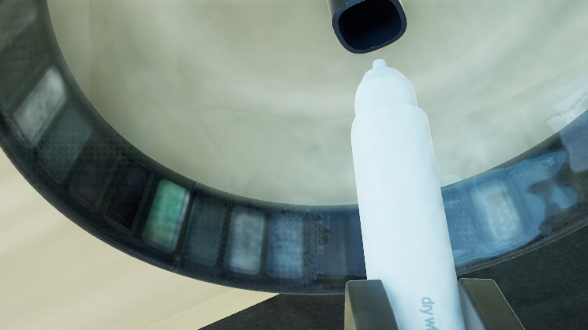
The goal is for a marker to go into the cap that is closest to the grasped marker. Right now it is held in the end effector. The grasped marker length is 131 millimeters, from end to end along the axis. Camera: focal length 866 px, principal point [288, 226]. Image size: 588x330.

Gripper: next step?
Tilt the marker's rear end 4° to the right and 2° further from the camera, pivoting on its leading end. Move the marker 8.3 mm nearer to the camera. Then push it straight in.
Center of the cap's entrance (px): [369, 24]
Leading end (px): [379, 62]
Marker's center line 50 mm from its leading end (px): [401, 213]
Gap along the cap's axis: 5.3 mm
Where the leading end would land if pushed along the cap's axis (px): [375, 48]
